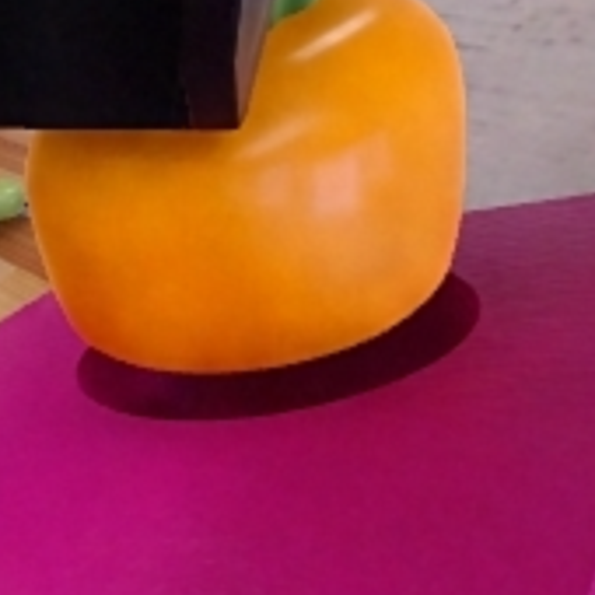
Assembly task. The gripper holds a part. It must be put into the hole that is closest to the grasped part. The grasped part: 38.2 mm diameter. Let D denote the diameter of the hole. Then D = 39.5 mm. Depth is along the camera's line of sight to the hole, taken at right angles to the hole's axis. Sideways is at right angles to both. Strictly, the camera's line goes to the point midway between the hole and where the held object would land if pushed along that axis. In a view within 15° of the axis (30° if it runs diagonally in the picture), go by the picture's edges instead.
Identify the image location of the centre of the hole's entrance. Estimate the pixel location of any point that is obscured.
(242, 329)
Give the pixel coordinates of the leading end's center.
(228, 269)
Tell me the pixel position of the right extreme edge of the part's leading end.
(445, 222)
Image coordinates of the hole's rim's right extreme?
(471, 280)
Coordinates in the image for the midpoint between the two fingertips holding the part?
(156, 53)
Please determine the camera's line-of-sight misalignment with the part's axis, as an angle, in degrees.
59
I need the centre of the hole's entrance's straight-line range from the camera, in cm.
7.2 cm
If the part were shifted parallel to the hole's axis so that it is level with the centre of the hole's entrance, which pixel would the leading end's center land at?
(244, 326)
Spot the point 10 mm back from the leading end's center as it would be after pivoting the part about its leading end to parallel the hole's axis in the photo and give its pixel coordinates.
(205, 186)
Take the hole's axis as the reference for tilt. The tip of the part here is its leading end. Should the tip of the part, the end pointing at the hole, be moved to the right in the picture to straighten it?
Yes
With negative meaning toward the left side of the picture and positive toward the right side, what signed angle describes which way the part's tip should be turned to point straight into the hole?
+4°
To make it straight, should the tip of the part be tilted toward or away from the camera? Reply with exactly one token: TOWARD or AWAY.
TOWARD
